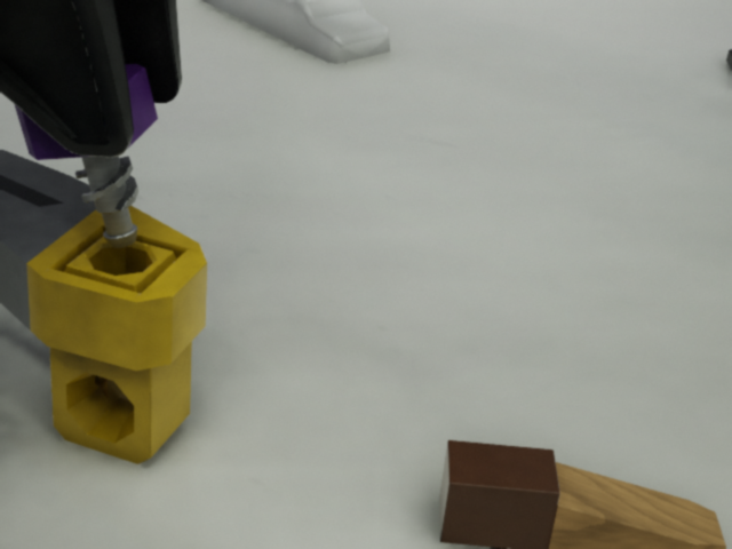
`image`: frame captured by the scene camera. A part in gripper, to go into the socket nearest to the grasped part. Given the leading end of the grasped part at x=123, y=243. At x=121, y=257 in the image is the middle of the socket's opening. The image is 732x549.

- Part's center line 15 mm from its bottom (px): x=105, y=175
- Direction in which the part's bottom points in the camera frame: [0.15, 0.88, 0.45]
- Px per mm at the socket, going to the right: 5.0
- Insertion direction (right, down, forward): [-0.09, 0.86, 0.50]
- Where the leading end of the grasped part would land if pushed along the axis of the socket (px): x=123, y=251
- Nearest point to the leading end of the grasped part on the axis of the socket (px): x=120, y=249

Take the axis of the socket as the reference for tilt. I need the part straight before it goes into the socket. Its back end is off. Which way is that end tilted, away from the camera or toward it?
Away from the camera.

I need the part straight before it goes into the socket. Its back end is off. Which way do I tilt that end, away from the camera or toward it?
Toward the camera.

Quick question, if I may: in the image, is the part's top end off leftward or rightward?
It is off 13.3° leftward.

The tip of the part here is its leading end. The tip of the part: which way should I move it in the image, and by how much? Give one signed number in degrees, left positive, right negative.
13.3°

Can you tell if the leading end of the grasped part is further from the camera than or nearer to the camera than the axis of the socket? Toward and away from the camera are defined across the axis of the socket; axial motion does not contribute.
Further

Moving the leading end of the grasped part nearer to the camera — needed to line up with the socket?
Yes
